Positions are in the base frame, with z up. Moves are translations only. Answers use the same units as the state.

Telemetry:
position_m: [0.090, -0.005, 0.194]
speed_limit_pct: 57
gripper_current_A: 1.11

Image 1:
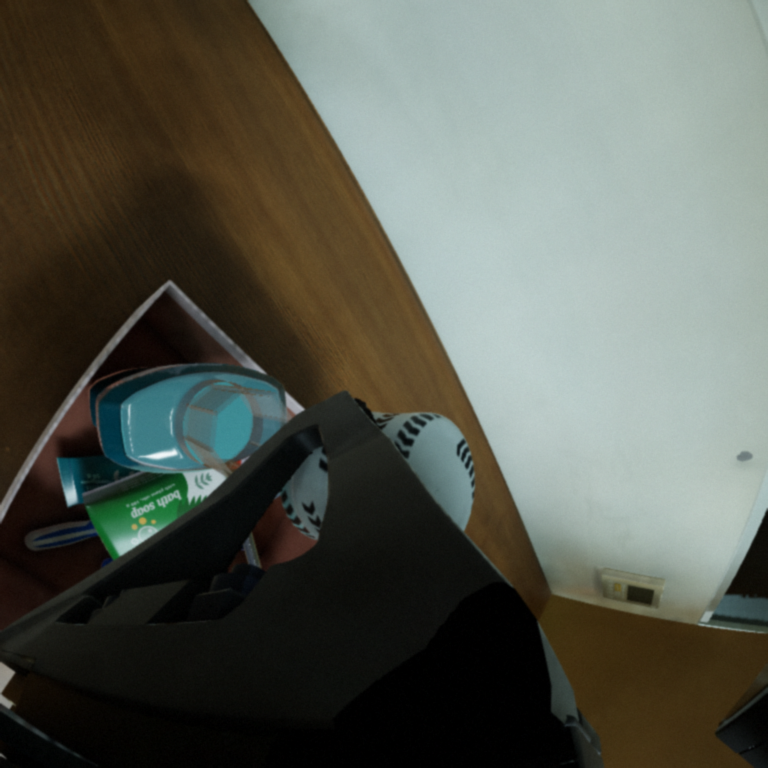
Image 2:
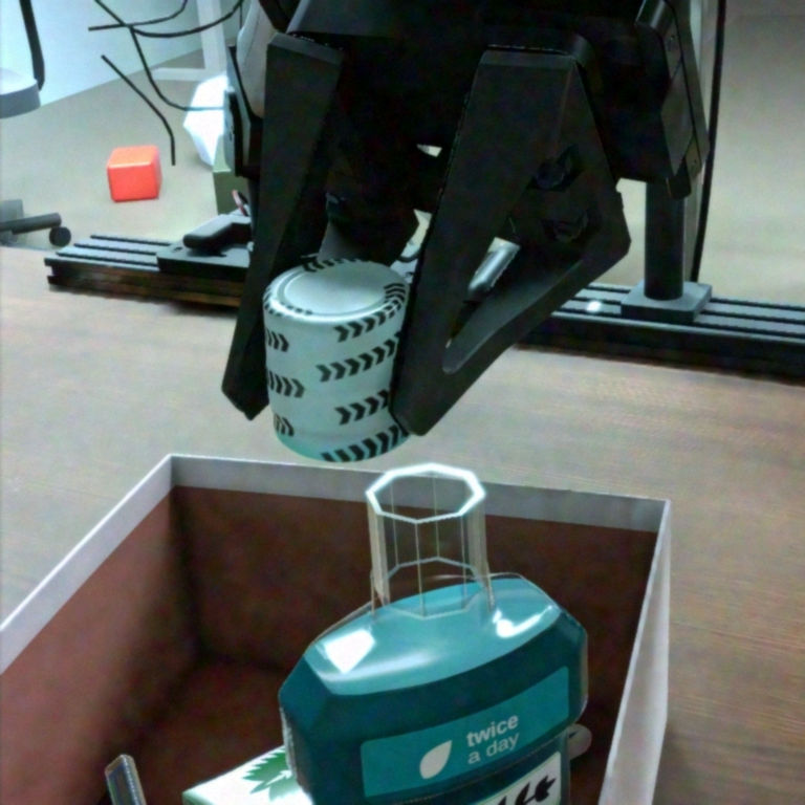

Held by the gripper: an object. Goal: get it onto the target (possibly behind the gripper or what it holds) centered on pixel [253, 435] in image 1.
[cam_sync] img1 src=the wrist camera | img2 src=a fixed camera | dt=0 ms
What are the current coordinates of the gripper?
[0.090, -0.005, 0.194]

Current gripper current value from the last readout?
1.11 A

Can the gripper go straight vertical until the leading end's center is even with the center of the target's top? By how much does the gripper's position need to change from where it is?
[0.000, 0.000, -0.016]
